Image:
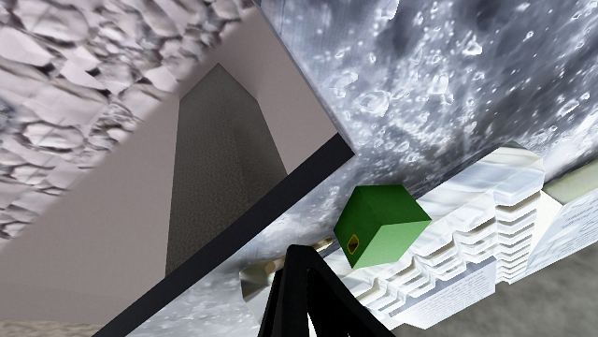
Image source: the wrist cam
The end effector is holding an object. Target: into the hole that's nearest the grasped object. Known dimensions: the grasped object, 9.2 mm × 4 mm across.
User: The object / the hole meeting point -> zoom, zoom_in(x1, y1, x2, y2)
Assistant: zoom_in(280, 180, 380, 280)
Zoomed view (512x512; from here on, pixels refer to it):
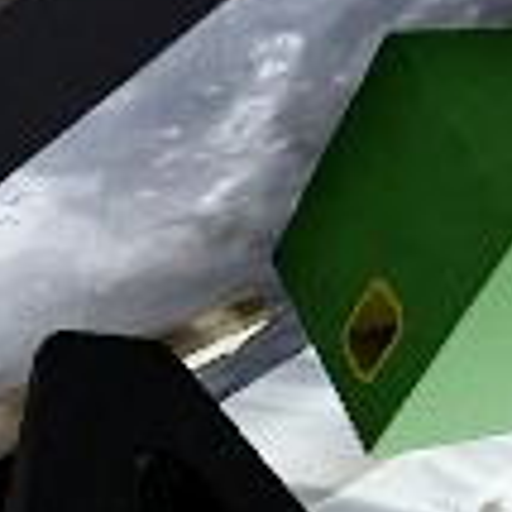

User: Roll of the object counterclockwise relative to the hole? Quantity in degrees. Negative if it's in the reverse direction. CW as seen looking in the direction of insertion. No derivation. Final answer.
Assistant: -10.4

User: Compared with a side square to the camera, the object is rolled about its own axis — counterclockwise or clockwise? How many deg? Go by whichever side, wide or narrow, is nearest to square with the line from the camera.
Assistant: counterclockwise, 12.1 degrees

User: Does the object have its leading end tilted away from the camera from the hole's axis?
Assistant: yes

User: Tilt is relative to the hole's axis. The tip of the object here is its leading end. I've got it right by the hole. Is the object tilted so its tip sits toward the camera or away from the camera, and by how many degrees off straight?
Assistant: Tip away from the camera, 19.8°

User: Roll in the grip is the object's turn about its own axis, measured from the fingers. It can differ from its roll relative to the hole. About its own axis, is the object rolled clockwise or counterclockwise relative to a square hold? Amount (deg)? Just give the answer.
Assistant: clockwise, 5.9 degrees

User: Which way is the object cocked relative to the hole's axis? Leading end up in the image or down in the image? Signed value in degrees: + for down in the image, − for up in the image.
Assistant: -11.1

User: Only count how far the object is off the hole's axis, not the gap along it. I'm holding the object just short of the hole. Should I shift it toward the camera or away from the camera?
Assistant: I should shift it toward the camera.

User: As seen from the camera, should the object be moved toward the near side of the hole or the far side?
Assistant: near
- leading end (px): (241, 319)
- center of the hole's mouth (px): (371, 331)
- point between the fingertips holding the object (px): (78, 366)
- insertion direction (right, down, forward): [0.92, 0.00, 0.39]
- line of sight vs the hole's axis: 56.6 degrees
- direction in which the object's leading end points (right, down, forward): [0.70, -0.07, 0.71]
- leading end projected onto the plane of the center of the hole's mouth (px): (340, 307)
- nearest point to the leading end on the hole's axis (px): (270, 344)
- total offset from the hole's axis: 6.6 mm
